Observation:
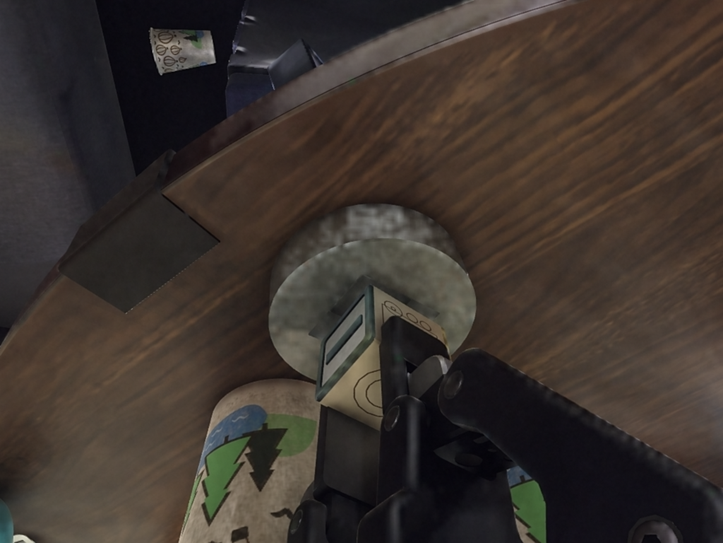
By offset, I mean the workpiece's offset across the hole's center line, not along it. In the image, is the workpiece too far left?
No
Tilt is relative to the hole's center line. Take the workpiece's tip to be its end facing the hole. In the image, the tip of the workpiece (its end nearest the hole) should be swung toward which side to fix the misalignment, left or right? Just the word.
left
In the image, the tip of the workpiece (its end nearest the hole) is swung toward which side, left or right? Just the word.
right
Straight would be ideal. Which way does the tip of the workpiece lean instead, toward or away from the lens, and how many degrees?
Away from the lens, 11°
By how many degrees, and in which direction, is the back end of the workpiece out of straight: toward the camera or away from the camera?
11°, toward the camera
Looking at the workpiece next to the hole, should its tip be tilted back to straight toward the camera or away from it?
Its tip should be tilted back toward the camera.
